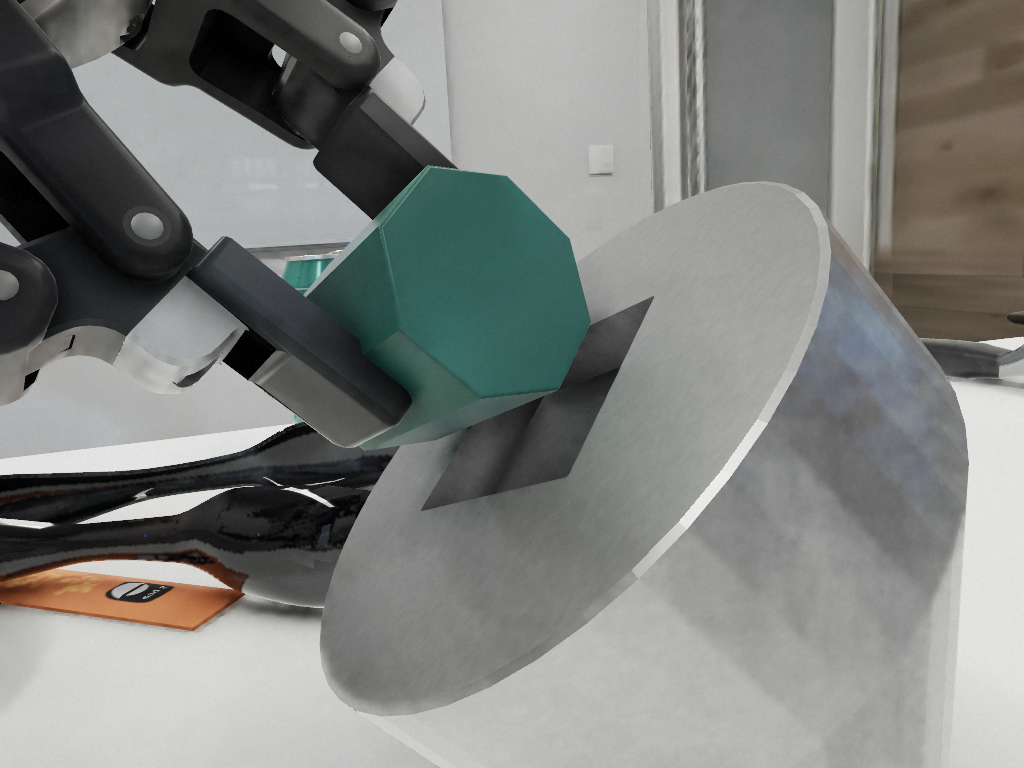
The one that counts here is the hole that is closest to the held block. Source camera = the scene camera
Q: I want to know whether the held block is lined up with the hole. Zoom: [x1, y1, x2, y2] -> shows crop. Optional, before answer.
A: [340, 140, 870, 670]
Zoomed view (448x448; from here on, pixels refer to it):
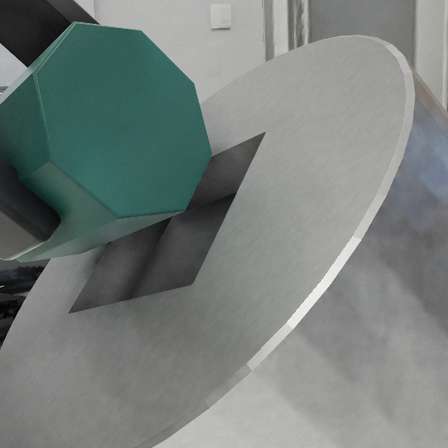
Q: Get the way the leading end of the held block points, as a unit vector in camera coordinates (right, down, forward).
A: [0.71, 0.62, 0.32]
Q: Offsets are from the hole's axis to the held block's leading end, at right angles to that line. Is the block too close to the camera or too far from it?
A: Too far
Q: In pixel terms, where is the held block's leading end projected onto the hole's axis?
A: (154, 218)
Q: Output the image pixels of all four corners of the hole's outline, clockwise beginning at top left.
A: (143, 188), (266, 131), (192, 284), (67, 314)
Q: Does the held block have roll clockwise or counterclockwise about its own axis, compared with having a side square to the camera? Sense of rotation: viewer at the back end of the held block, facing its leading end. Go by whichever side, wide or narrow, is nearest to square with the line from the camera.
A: Counterclockwise
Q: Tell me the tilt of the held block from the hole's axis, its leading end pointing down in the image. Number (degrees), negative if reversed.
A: -2
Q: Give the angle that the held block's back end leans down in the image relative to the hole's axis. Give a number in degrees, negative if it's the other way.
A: 2
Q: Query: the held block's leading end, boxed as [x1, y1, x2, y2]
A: [76, 149, 215, 259]
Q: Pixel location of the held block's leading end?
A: (141, 208)
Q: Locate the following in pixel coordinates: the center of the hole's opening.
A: (162, 226)
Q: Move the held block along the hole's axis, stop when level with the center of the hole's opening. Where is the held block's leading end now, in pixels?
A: (148, 215)
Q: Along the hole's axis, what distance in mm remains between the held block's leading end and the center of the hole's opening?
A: 2.5 mm
